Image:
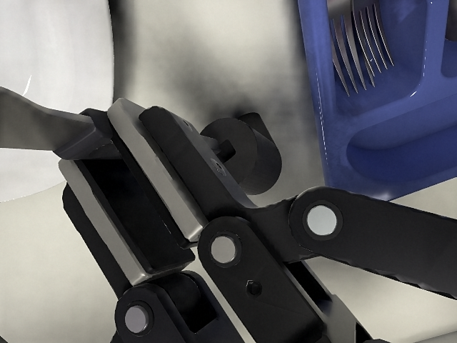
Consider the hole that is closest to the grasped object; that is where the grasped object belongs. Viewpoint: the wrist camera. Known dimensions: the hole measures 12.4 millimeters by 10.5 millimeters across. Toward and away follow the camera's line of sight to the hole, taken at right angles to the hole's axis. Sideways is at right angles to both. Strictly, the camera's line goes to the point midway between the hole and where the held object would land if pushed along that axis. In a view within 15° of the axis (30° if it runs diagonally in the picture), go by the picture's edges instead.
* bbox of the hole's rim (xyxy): [210, 138, 237, 166]
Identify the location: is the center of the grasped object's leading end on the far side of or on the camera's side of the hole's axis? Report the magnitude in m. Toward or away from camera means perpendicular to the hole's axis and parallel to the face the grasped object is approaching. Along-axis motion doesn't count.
far side, 0.0016 m
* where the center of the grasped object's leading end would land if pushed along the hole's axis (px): x=220, y=152
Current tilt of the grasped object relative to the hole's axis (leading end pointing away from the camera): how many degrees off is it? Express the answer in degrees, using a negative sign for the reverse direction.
14.7
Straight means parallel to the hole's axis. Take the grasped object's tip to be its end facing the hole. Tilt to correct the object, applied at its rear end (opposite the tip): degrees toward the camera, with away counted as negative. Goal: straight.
-14.7°
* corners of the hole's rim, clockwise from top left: x=210, y=151, x=227, y=138, x=237, y=153, x=219, y=166
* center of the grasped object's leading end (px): x=212, y=148
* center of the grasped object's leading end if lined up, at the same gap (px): x=215, y=148
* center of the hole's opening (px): x=223, y=152
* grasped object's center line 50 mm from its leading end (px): x=178, y=144
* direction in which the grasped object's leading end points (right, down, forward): [0.22, -0.03, 0.98]
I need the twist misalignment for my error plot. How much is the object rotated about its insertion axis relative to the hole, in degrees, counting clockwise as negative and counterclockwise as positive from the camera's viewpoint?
-6.3°
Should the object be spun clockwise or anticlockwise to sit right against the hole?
anticlockwise
